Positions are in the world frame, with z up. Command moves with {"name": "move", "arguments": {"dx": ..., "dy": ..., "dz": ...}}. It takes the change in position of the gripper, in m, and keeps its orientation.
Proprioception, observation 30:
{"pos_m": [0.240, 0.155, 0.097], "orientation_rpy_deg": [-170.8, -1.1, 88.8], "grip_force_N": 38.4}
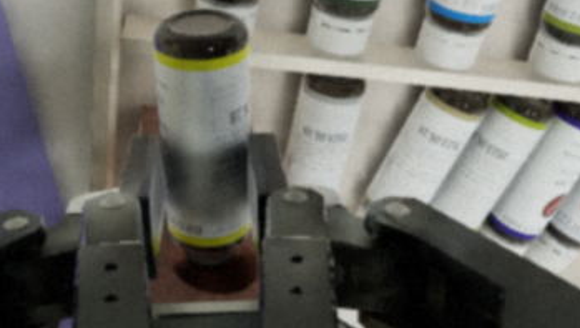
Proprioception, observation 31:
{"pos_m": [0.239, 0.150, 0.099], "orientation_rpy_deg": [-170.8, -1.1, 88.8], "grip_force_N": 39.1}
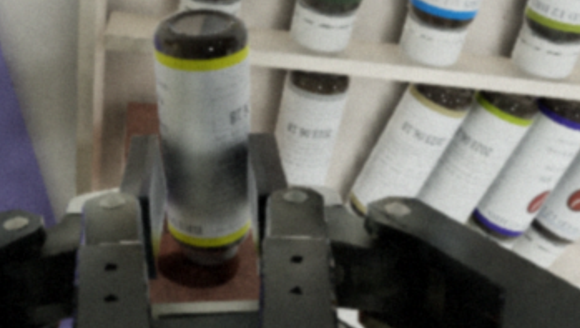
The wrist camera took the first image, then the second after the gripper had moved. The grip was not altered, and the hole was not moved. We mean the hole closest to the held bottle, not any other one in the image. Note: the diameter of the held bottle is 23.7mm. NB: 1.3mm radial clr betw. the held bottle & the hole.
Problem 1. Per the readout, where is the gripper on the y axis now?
0.150 m
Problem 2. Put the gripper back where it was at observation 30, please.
{"name": "move", "arguments": {"dx": 0.001, "dy": 0.005, "dz": -0.002}}
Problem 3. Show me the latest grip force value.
39.1 N
